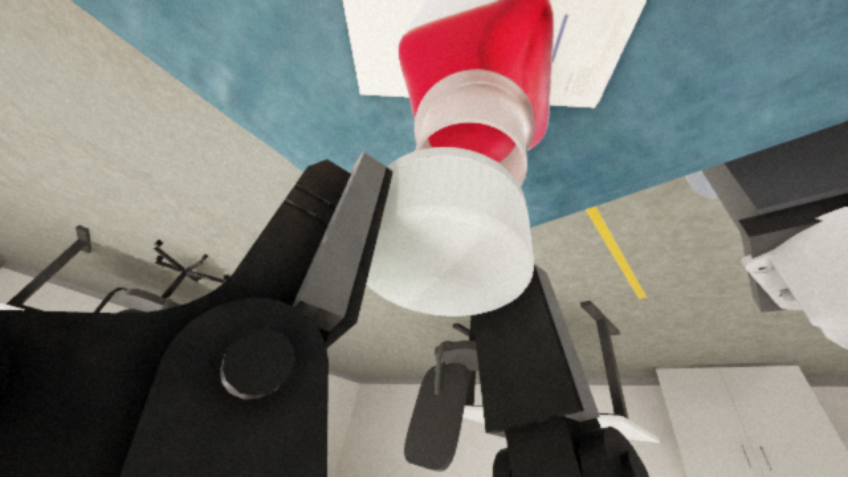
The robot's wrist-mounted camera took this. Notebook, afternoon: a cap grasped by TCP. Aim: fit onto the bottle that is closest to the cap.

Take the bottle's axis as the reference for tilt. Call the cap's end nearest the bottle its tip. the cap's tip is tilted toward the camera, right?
no

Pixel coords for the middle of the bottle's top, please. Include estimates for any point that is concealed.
[467, 172]

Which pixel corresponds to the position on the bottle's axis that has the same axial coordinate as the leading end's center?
[462, 218]

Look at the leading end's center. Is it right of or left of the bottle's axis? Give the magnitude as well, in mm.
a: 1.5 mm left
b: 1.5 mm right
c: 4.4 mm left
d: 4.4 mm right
c

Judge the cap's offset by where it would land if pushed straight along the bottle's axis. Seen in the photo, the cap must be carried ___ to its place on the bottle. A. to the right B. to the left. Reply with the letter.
A

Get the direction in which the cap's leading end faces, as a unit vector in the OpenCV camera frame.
[0.13, -0.75, 0.64]

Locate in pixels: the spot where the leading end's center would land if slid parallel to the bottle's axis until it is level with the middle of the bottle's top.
[452, 170]

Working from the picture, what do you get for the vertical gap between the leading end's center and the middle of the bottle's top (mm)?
18.6

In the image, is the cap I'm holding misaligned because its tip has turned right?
No

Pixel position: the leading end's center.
[445, 215]

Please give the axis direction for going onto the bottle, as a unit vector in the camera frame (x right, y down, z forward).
[0.17, -0.79, 0.59]

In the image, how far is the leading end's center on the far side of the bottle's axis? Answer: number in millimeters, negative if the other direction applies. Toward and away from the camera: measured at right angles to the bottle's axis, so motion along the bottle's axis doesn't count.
-0.1
